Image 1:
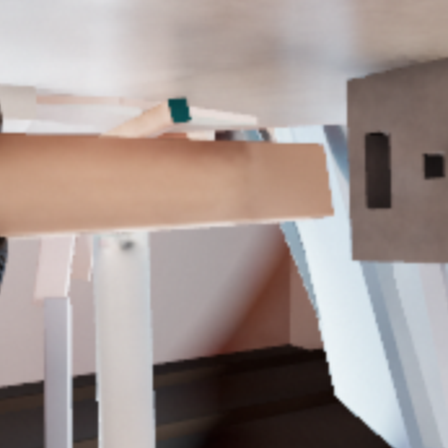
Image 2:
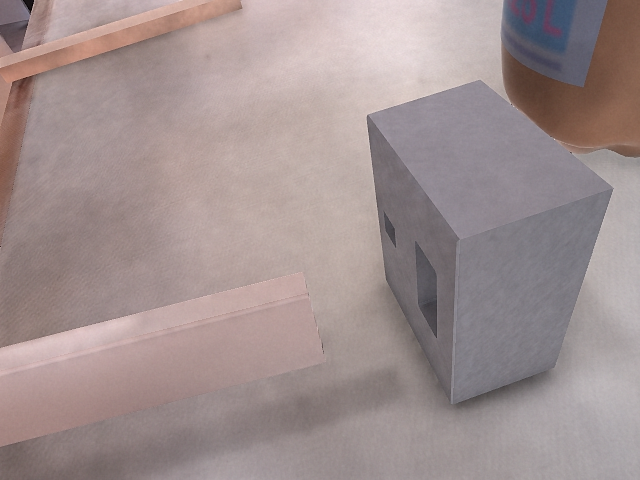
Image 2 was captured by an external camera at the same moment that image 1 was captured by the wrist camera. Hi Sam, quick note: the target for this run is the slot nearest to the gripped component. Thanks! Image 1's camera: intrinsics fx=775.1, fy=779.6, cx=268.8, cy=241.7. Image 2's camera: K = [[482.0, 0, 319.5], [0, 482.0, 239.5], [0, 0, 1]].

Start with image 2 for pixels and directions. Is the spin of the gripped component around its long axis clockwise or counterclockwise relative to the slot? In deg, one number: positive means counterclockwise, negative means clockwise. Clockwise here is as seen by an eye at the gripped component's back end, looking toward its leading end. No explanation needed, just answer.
7

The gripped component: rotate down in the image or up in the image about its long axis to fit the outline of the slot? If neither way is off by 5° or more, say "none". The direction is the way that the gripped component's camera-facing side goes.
Down

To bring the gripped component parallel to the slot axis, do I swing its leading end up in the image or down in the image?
Up

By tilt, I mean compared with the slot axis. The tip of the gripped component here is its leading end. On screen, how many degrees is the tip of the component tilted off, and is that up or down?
5°, down

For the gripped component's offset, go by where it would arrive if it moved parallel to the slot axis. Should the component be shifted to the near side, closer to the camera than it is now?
No

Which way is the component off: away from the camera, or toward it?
toward

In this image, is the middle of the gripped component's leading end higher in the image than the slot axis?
Yes
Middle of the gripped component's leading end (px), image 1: [319, 181]
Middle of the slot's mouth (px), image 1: [377, 170]
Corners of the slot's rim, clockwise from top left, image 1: [364, 134], [389, 130], [391, 208], [366, 209]
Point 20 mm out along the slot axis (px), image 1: [342, 169]
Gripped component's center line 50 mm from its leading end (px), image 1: [217, 183]
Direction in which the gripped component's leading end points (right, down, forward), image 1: [0.71, -0.07, 0.70]
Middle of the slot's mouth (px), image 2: [426, 291]
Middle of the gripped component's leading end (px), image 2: [314, 318]
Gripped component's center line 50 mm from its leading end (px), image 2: [134, 364]
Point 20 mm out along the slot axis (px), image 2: [360, 314]
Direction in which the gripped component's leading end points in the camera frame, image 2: [0.97, -0.24, 0.03]
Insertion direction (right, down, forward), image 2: [0.95, -0.31, 0.08]
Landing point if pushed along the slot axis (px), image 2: [425, 280]
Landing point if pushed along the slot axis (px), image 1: [378, 182]

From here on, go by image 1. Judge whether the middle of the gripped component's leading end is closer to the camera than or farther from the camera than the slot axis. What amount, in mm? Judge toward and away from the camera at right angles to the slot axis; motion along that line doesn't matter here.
Closer, 1 mm
